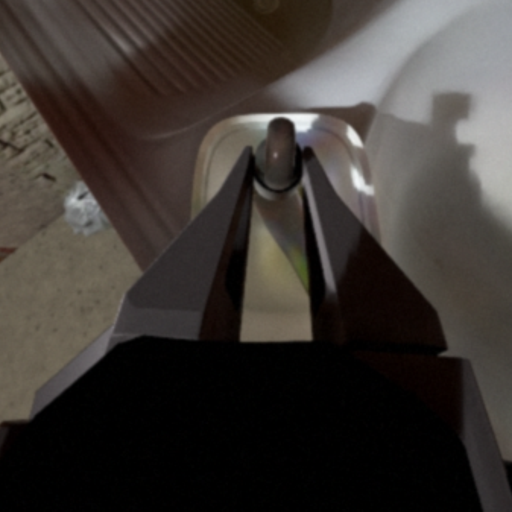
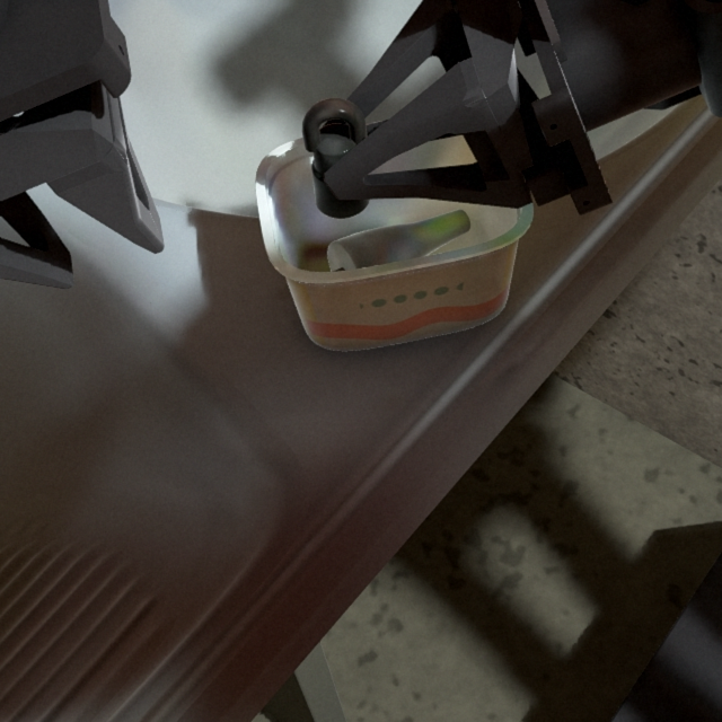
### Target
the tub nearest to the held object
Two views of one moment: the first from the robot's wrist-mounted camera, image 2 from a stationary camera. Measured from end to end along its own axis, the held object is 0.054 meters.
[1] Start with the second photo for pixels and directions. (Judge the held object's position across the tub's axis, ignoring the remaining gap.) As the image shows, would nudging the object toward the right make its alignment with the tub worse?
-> No

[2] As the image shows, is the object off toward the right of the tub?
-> No

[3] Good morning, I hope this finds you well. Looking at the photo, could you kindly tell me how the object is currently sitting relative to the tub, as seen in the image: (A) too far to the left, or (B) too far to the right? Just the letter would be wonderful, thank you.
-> A

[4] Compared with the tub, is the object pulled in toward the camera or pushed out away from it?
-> Pulled in

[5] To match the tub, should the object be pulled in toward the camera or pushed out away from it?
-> Pushed out

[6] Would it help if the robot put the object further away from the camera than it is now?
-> Yes
